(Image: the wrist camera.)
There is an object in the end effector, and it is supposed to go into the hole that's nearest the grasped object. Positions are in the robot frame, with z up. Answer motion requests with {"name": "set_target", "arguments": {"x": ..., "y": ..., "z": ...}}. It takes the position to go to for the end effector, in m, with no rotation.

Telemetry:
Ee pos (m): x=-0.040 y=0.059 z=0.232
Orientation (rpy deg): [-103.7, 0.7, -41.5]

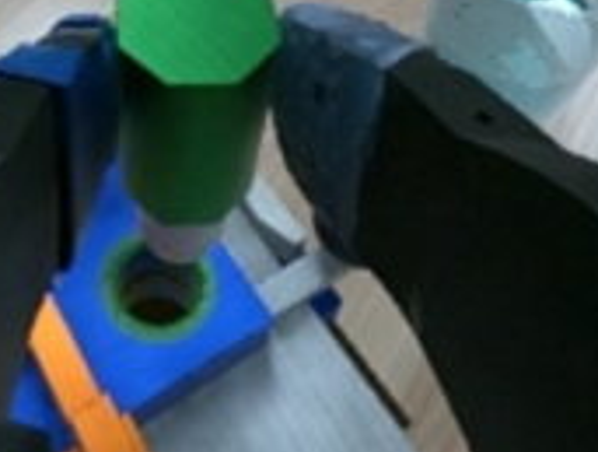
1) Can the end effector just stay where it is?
{"name": "set_target", "arguments": {"x": -0.040, "y": 0.059, "z": 0.232}}
